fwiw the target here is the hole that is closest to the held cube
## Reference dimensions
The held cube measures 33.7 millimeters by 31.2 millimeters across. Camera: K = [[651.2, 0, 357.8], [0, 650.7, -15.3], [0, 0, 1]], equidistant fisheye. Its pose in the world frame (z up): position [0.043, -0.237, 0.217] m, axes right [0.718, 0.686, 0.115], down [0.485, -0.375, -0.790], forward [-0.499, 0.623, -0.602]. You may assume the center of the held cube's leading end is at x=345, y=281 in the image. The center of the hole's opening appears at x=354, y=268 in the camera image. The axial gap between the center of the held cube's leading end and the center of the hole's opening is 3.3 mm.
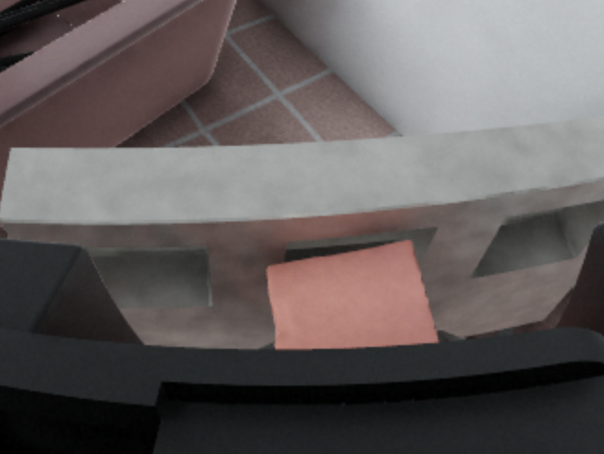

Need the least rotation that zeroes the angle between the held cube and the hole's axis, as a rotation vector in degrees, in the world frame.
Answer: [1, 2, 1]
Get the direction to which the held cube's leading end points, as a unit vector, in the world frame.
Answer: [-0.80, 0.59, -0.04]
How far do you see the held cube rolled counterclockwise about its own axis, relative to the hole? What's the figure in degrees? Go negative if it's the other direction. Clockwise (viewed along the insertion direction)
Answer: 13
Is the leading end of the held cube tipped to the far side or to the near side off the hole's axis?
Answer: Far side
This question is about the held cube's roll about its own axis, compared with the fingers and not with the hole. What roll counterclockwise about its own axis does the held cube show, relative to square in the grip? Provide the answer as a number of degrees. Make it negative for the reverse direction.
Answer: 3
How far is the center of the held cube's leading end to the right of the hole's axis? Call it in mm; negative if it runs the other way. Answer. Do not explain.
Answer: -3.0
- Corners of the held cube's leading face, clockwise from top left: x=265, y=263, x=411, y=236, x=413, y=294, x=288, y=318
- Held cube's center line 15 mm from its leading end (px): x=355, y=335
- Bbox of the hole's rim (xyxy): [280, 226, 438, 302]
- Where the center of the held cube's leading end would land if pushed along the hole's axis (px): x=342, y=270
